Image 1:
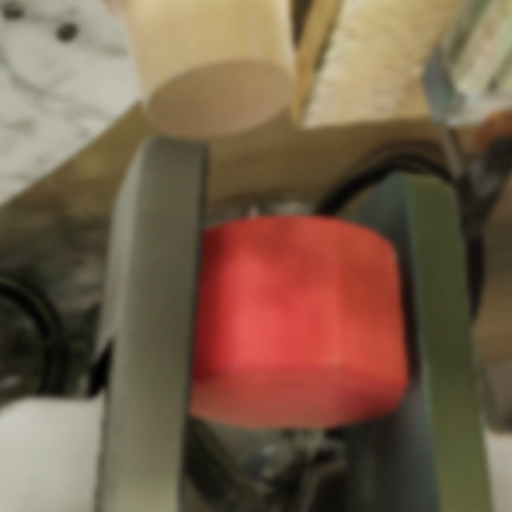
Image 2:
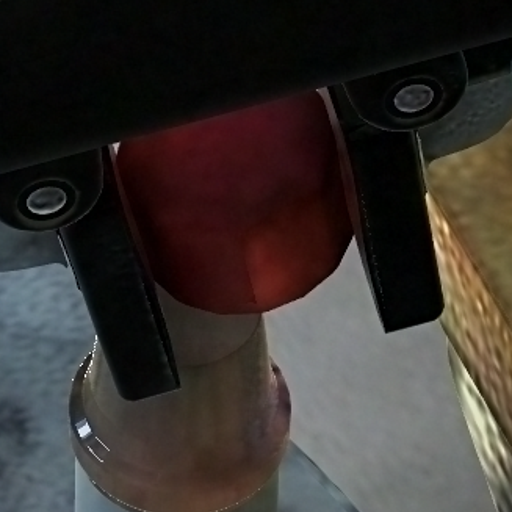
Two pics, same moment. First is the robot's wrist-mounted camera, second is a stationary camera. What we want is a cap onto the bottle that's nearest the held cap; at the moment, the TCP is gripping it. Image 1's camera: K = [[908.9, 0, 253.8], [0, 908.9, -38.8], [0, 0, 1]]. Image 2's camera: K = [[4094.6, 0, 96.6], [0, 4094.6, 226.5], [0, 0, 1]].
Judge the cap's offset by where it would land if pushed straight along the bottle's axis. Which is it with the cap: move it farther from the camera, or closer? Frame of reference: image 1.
Move it closer to the camera, 6 mm.

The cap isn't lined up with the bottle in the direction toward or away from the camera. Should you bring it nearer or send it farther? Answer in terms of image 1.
Nearer

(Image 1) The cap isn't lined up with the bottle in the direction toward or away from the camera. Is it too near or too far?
Too far

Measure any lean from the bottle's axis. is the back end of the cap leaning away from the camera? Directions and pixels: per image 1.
no

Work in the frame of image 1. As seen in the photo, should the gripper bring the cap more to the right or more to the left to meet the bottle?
It should bring it more to the left.

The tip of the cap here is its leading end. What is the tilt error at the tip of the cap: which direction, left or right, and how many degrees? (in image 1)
Right, 11°

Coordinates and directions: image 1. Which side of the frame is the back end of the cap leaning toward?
Left
